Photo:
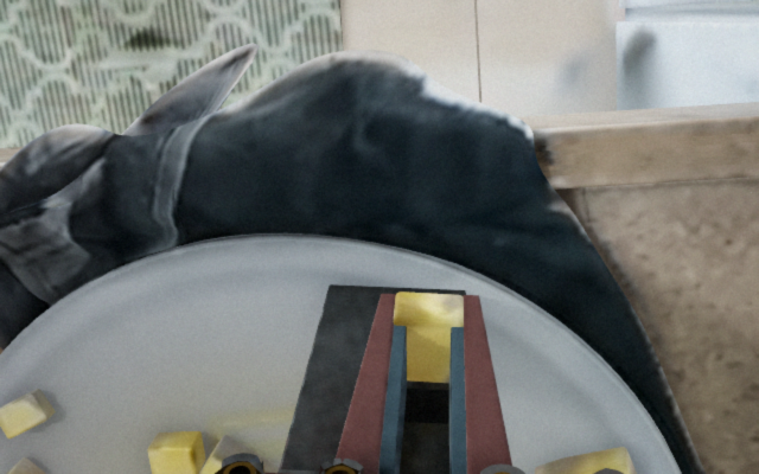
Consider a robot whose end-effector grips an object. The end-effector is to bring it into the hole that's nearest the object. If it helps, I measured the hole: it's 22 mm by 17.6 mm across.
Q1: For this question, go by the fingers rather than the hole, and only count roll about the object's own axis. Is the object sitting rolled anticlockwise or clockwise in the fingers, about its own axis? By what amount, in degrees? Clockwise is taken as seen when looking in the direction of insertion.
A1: 0.1° anticlockwise
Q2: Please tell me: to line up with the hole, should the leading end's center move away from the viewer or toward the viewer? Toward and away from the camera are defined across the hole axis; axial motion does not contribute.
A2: Toward
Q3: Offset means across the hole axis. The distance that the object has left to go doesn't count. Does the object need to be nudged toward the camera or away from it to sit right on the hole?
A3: Toward it
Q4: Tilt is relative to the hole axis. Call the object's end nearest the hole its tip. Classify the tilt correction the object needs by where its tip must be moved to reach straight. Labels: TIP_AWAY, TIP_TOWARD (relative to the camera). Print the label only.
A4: TIP_TOWARD
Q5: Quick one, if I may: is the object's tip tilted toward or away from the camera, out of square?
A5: Away
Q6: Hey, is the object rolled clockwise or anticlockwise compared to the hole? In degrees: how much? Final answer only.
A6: 2.5° clockwise
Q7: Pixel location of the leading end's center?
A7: (426, 366)
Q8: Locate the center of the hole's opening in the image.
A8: (423, 405)
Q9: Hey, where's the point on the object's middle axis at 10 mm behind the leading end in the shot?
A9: (427, 336)
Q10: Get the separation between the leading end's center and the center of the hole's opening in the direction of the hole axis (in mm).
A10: 6.3
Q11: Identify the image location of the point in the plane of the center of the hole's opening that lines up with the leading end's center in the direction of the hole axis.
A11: (425, 388)
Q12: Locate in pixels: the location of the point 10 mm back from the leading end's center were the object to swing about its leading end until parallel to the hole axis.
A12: (428, 331)
